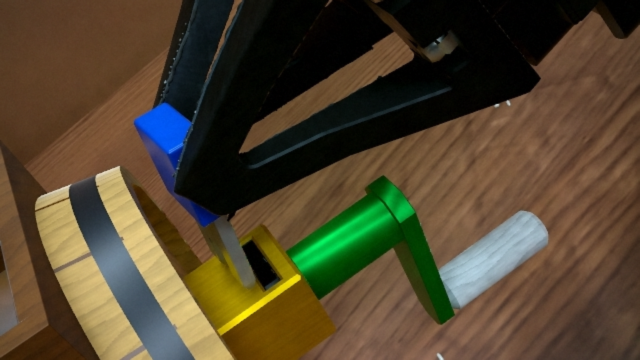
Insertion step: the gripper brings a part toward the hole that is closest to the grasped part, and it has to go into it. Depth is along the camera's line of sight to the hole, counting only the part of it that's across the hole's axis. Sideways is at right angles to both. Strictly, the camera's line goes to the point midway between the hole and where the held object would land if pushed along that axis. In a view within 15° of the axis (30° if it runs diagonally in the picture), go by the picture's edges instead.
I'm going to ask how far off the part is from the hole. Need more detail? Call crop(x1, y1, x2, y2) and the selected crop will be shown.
crop(0, 30, 330, 360)
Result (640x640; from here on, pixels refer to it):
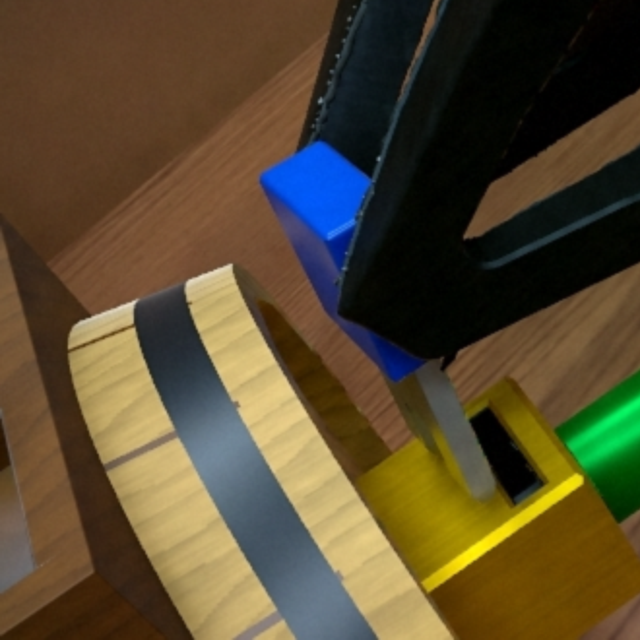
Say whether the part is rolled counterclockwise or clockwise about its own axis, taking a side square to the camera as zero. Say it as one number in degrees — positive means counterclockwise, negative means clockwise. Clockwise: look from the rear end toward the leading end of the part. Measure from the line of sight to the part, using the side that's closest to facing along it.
12
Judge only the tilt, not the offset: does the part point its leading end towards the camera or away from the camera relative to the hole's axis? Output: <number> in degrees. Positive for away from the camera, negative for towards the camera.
0
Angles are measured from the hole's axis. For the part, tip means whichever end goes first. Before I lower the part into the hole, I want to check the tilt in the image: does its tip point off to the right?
No
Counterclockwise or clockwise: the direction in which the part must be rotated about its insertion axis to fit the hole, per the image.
clockwise
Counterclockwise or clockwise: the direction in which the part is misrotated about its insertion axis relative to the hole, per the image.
counterclockwise
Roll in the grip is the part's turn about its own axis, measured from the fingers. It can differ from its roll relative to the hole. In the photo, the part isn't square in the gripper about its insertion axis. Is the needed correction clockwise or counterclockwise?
Clockwise
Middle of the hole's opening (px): (499, 450)
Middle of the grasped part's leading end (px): (458, 469)
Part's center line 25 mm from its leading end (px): (397, 340)
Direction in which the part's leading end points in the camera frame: [0.25, 0.75, 0.61]
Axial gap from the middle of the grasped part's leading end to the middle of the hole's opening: 1.5 mm
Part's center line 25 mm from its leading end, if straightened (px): (375, 354)
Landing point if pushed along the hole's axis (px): (463, 475)
